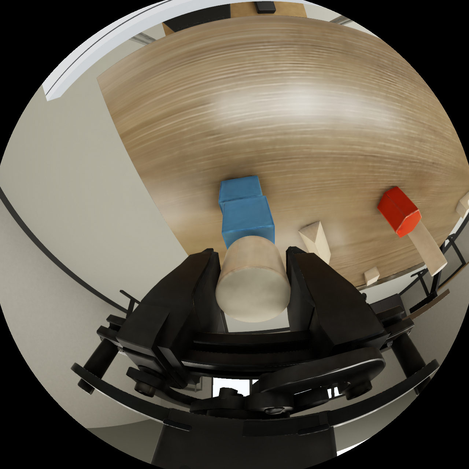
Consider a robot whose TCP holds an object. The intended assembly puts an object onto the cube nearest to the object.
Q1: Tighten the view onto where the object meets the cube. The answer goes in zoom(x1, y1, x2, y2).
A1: zoom(170, 190, 340, 360)
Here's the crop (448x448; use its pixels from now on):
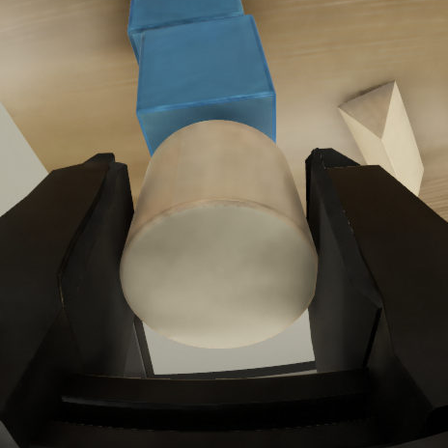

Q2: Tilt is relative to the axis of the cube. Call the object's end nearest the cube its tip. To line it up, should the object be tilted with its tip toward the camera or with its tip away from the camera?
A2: Tilt it 27° with its tip toward the camera.

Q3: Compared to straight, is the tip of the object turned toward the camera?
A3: No

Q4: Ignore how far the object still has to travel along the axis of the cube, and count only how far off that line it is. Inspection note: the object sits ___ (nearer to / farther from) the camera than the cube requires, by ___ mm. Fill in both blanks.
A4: Nearer to, 2.6 mm

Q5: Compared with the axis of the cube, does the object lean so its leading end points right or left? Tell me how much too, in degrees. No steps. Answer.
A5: 2° right

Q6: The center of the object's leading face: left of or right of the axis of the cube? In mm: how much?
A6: 0.6 mm right

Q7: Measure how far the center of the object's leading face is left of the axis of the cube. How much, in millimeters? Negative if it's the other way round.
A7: -0.6

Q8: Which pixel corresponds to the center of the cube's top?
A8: [212, 146]

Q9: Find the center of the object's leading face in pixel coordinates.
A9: [218, 187]

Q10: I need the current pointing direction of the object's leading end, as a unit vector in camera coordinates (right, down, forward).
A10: [0.10, -0.35, 0.93]

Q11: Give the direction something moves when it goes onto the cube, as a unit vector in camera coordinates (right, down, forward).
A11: [0.00, -0.73, 0.68]

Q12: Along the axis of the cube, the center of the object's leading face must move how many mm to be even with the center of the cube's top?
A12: 12.8 mm

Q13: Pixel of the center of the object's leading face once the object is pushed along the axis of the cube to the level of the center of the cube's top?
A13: [214, 138]

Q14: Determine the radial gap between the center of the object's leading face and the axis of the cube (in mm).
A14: 2.6
